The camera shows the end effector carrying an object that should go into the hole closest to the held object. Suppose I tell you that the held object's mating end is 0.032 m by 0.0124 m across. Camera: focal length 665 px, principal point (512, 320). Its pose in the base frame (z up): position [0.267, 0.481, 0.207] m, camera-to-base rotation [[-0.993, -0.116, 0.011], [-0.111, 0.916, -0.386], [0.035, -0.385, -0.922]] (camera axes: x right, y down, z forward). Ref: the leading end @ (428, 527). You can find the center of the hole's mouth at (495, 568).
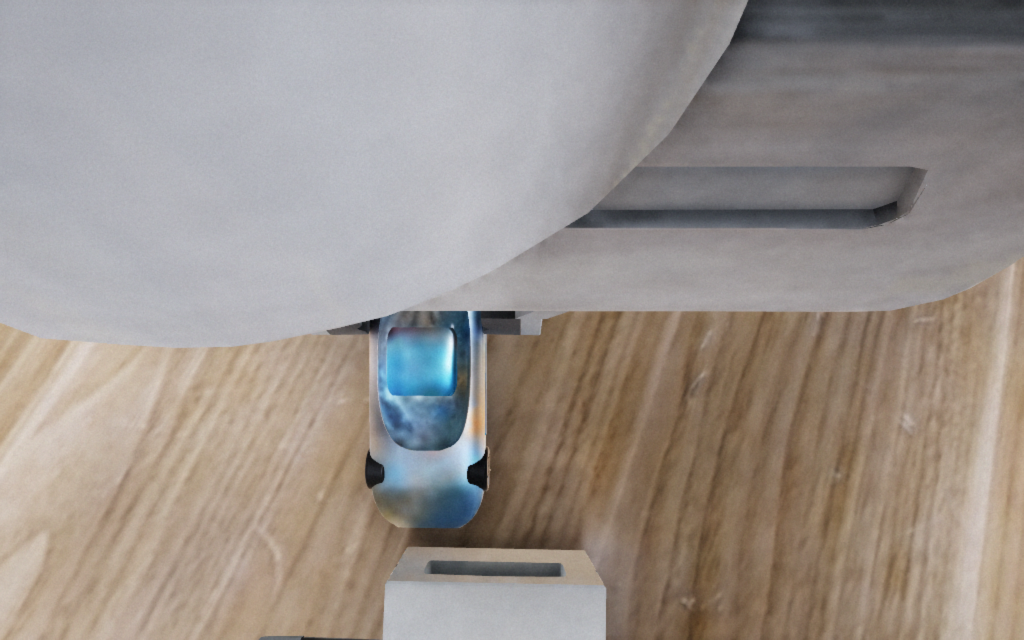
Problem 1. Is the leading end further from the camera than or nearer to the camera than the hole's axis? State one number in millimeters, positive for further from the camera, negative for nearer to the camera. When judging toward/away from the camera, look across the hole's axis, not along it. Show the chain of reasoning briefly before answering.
Leading end at (428, 527), hole at (495, 568)
Gap along the axis ≈ 5.8 mm
Pushed straight in, it lands at (428, 550)
Its miss has a component of 17.7 px further from the camera
Scale that way ≈ 0.98 px/mm
Offset = 17.7 / 0.98 = 18.1 mm
So: +18.1

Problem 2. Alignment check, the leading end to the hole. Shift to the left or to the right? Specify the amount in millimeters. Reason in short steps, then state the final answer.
Leading end at (428, 527), hole at (495, 568)
Gap along the axis ≈ 5.8 mm
Pushed straight in, it lands at (428, 550)
Its miss has a component of 67.7 px to the left
Scale that way ≈ 4.02 px/mm
Offset = 67.7 / 4.02 = 16.8 mm
So: 16.8 mm right

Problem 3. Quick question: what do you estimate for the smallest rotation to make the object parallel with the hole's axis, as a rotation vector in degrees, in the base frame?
[7, 0, -1]

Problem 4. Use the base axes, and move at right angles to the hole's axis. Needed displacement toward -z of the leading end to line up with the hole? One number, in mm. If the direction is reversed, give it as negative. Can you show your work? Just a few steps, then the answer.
Move to the right ≈ 16.8 mm, along [-0.99, -0.11, -0.04]
Move further from the camera ≈ -18.1 mm, along [0.07, -0.27, -0.96]
z: 16.8 × -0.04 + -18.1 × -0.96 = 16.7 mm
So: -16.7

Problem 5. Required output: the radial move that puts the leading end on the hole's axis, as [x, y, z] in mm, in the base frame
[-18.0, 3.1, 16.7]

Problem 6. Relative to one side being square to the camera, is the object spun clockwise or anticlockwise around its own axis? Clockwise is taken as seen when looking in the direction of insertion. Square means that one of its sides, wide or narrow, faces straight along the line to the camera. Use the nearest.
Clockwise

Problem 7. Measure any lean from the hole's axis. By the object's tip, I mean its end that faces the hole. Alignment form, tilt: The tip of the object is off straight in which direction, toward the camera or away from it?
The tip is off straight by 7° away from the camera.

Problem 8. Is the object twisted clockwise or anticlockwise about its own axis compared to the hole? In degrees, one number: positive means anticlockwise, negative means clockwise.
-3

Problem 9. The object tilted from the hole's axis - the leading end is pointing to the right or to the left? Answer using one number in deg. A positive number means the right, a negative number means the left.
+2

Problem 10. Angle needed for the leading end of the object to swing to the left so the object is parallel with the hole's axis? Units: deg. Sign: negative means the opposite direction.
+2

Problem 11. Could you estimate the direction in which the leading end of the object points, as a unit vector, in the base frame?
[-0.11, 0.91, -0.39]
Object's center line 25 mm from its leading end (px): (429, 432)
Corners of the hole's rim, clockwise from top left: (428, 560), (562, 563), (567, 577), (422, 574)
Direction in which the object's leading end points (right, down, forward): [0.00, 1.00, 0.01]
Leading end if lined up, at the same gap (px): (496, 543)
